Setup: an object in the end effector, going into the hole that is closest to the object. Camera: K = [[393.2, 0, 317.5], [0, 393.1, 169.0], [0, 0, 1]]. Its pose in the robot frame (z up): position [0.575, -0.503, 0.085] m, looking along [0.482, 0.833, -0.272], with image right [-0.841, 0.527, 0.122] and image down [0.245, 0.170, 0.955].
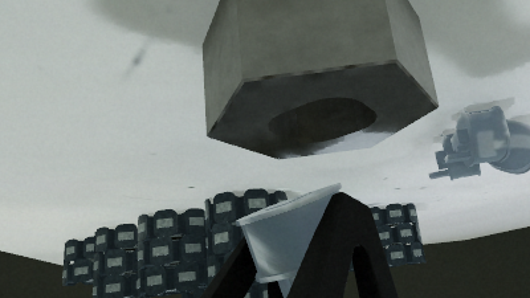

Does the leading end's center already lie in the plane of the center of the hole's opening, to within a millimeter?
no
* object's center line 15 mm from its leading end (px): (305, 246)
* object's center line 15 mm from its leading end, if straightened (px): (293, 249)
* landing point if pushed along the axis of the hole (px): (281, 127)
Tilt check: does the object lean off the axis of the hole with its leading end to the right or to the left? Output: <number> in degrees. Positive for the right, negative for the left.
-13
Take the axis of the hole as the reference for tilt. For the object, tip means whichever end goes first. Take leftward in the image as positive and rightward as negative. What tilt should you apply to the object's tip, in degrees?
-13°
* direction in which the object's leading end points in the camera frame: [-0.34, -0.94, 0.00]
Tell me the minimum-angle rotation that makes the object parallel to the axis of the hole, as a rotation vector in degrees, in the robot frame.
[20, 3, 0]
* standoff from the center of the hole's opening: 24.8 mm
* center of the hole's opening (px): (323, 123)
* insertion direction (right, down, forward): [-0.12, -0.95, 0.27]
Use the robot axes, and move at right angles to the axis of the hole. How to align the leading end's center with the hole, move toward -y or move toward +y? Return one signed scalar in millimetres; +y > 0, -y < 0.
7.8
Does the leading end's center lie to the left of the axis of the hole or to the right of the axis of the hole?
left
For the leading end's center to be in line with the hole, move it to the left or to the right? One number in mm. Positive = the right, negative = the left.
13.9
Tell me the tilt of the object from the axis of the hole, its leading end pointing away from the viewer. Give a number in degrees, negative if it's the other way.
-15
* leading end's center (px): (288, 200)
